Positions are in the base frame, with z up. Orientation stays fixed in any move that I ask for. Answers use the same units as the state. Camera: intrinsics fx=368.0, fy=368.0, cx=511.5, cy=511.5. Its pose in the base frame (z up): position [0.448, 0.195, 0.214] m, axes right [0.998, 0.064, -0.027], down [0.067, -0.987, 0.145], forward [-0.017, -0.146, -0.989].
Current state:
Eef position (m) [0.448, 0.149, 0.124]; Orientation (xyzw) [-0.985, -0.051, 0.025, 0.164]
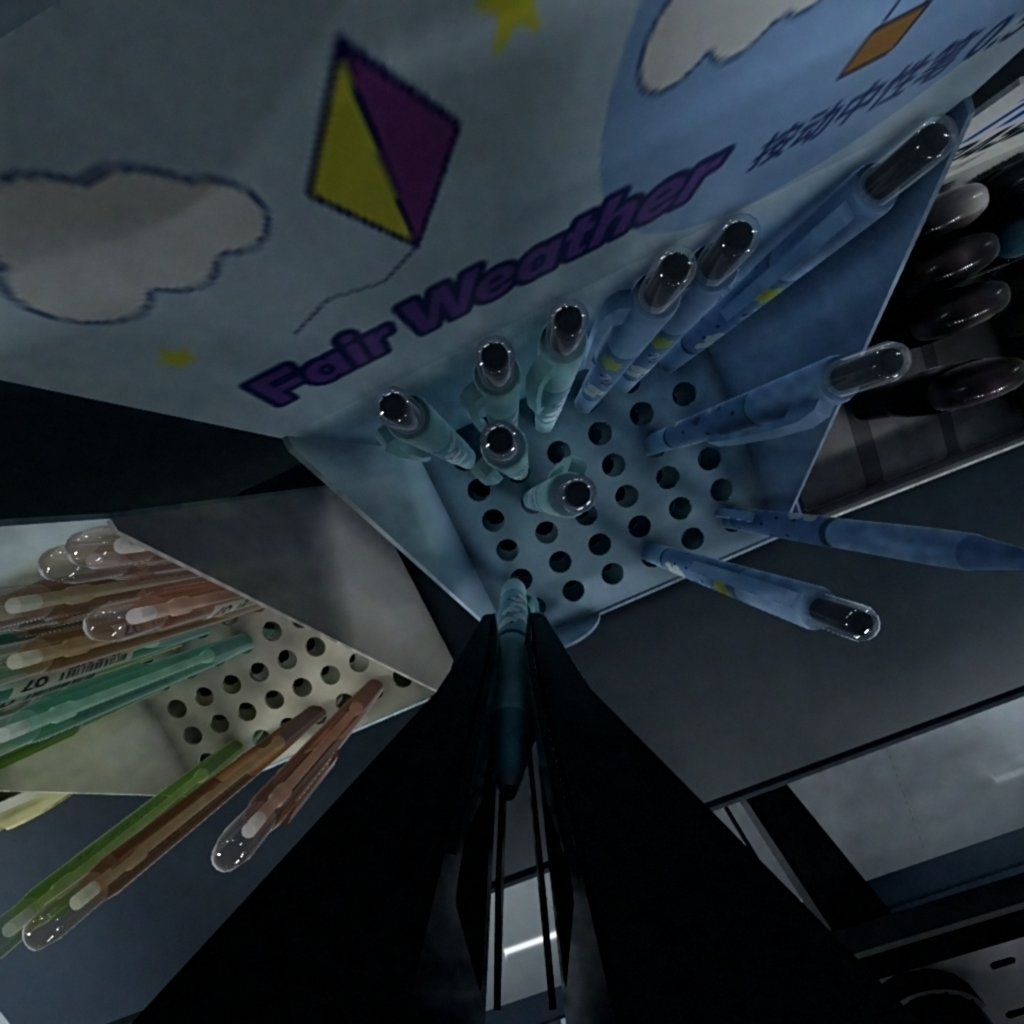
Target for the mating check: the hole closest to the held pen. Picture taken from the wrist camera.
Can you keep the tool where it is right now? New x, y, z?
[0.448, 0.149, 0.124]
